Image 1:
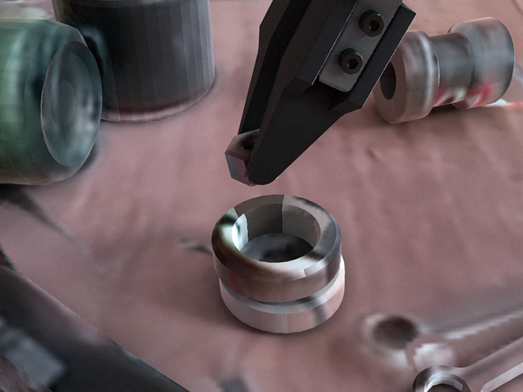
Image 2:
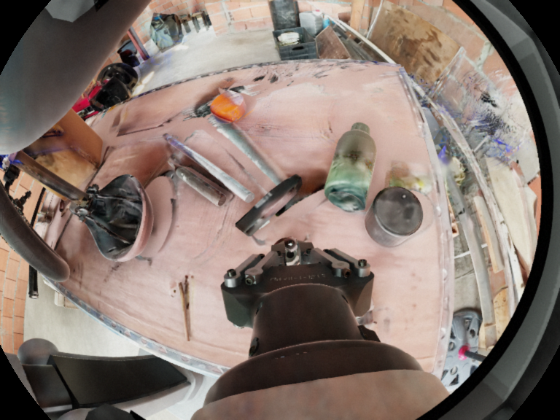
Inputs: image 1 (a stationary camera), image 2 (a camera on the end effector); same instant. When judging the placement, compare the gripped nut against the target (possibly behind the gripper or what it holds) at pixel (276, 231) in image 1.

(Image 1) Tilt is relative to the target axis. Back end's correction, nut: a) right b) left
a

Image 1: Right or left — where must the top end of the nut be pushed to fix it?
It must be pushed to the right.

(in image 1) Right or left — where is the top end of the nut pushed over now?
It is pushed over to the left.

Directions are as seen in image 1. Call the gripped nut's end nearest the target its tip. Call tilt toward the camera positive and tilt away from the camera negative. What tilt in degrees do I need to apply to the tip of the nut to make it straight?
-4°

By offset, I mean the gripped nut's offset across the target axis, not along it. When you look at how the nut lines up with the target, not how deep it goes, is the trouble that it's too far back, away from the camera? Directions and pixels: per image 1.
Yes

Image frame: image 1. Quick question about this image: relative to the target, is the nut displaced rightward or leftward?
It's displaced leftward.
